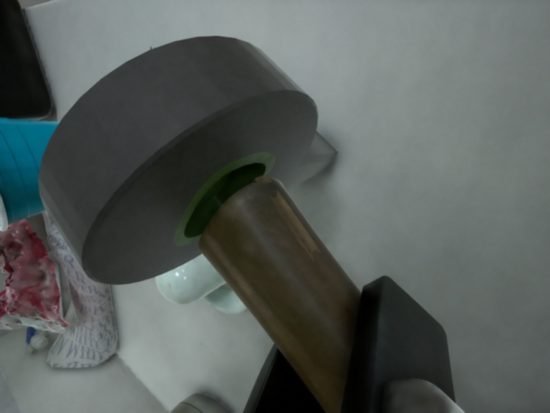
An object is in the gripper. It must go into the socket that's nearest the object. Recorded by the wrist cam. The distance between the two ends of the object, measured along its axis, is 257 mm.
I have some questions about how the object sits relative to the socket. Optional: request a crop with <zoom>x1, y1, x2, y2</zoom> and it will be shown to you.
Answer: <zoom>130, 100, 370, 340</zoom>
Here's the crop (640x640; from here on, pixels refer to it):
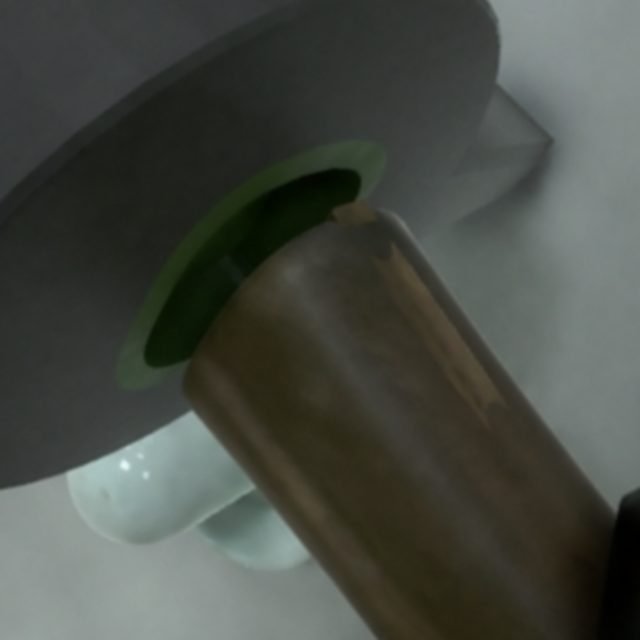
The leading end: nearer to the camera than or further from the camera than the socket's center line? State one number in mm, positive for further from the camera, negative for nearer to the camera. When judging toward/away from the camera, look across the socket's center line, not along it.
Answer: -3
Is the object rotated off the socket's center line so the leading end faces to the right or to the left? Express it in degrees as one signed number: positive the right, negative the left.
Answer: 1.0
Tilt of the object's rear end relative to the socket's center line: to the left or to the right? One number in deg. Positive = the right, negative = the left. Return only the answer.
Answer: -1.0
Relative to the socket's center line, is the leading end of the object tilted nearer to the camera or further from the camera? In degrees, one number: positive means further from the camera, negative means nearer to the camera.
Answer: 0.2
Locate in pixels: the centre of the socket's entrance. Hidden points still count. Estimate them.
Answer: [255, 273]
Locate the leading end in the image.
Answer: [280, 296]
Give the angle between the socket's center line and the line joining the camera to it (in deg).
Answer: 70.4 deg
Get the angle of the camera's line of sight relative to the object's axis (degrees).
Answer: 73.0 deg
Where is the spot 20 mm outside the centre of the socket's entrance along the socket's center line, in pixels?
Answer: [356, 395]
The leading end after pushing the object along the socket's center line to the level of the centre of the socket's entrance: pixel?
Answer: [253, 263]
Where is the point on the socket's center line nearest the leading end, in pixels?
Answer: [281, 304]
